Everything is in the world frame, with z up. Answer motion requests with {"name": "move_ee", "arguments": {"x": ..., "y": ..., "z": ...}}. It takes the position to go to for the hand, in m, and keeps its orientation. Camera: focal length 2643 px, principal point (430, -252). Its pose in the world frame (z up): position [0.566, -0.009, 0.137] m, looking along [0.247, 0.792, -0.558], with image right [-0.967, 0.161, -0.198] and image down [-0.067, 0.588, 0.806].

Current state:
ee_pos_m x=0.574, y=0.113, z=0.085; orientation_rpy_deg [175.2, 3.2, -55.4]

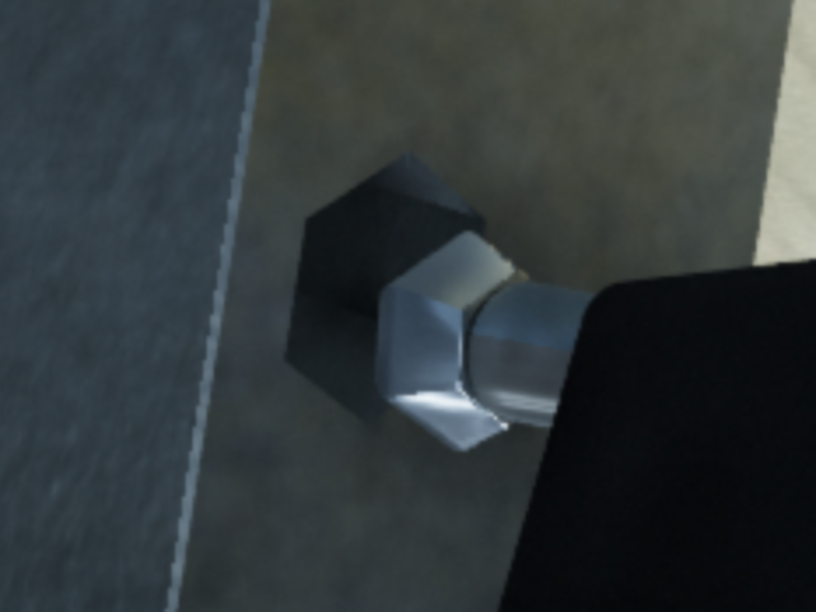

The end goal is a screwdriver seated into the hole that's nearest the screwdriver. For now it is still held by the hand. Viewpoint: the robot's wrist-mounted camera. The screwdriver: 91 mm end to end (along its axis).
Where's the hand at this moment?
x=0.574, y=0.113, z=0.085
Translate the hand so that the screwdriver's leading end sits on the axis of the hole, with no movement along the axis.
{"name": "move_ee", "arguments": {"x": 0.573, "y": 0.114, "z": 0.083}}
